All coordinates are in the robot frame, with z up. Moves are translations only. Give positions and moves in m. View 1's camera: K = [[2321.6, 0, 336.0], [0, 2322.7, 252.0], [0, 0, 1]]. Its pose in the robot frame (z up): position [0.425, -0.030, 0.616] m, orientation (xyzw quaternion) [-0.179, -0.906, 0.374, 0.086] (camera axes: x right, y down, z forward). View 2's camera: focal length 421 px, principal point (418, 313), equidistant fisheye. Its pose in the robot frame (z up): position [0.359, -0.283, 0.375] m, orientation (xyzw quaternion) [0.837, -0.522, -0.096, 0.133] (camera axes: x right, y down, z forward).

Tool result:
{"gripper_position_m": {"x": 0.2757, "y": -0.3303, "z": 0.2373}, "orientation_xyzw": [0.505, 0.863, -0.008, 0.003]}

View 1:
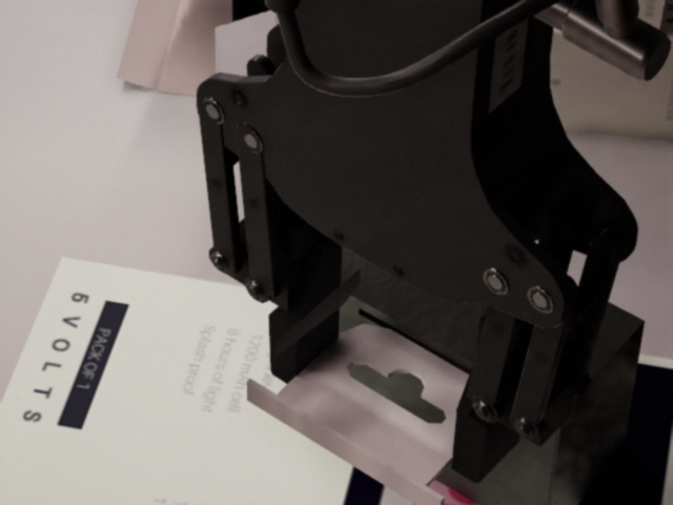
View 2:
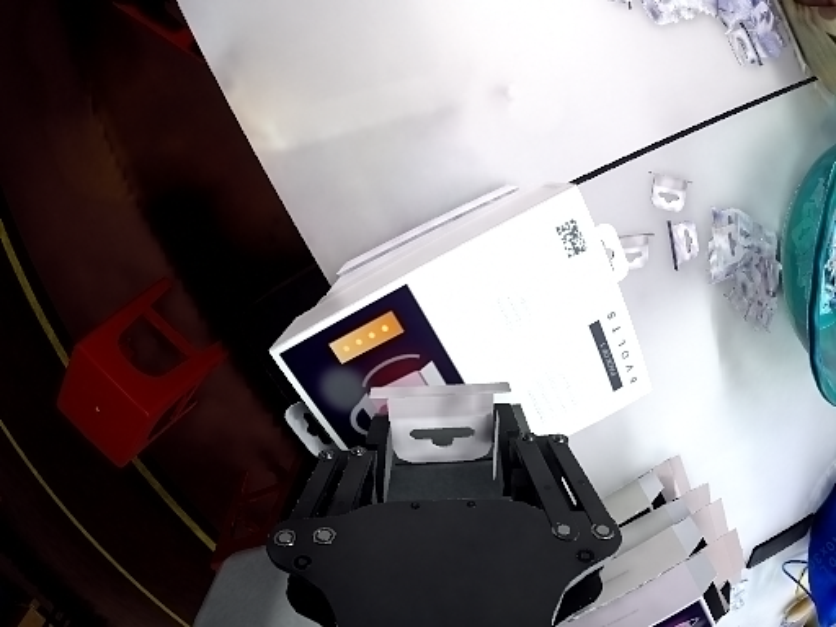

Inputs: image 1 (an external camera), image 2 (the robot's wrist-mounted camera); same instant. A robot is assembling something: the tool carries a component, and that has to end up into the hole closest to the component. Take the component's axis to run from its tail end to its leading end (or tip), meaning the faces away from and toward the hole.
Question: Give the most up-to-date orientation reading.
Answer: [0.505, 0.863, -0.008, 0.003]
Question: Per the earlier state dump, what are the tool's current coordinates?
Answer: {"x": 0.2757, "y": -0.3303, "z": 0.2373}
